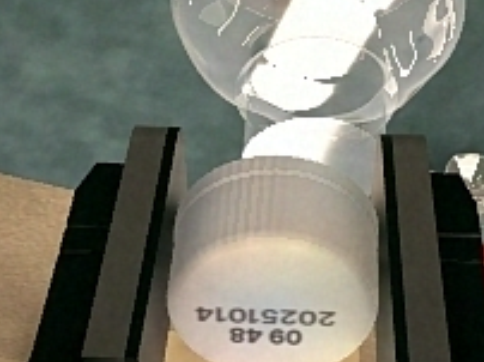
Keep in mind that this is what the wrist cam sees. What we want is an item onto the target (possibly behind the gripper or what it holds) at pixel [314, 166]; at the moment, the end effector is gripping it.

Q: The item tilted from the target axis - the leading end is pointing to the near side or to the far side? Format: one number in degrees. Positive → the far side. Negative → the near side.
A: +9
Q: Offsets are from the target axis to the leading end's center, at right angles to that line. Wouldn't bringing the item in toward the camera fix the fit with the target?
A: No
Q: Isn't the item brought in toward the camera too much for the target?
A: Yes
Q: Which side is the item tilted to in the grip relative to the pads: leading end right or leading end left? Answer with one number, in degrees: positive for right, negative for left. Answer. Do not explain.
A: 0
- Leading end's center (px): (277, 231)
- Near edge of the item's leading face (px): (279, 153)
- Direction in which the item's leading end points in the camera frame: [-0.01, -0.51, 0.86]
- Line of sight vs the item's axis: 46°
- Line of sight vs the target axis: 51°
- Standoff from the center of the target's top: 19.1 mm
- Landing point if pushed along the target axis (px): (283, 133)
